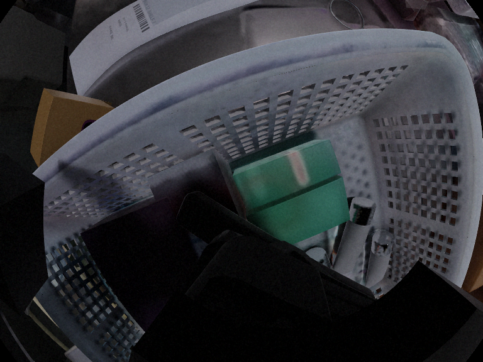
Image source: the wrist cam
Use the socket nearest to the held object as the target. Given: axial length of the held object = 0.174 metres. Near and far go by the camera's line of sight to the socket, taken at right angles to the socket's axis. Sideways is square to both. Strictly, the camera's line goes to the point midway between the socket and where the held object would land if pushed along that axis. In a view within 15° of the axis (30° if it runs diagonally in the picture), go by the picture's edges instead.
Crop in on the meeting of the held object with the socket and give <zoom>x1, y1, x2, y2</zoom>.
<zoom>60, 60, 280, 280</zoom>
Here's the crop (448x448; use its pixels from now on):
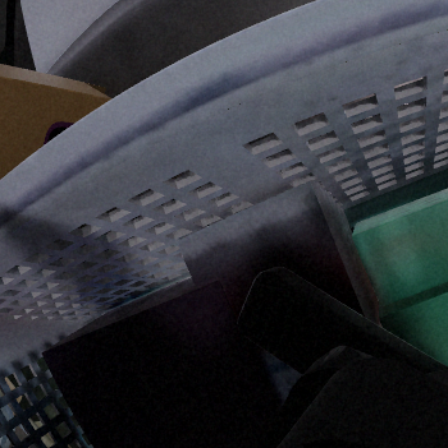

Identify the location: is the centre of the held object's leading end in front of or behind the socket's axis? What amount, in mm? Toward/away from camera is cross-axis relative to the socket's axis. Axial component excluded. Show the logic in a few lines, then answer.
Leading end at [253, 295], socket at [60, 154]
Gap along the axis ≈ 110.5 mm
Pushed straight in, it lands at [66, 155]
Its miss has a component of 5.3 px away from the viewer
Scale that way ≈ 1.68 px/mm
Offset = 5.3 / 1.68 = 3.2 mm
Final answer: 3.2 mm behind

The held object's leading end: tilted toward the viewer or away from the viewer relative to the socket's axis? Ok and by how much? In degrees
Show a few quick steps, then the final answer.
If it were straight, the held object would be seen about 71° from end-on
It's seen about 71° from end-on
Its tail end leans 71 - 71 = 0°
Final answer: 0°
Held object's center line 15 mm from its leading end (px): [292, 321]
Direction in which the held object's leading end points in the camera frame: [-0.86, -0.49, 0.16]
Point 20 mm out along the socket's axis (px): [81, 173]
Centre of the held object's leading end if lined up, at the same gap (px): [247, 297]
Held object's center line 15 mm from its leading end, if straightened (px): [292, 321]
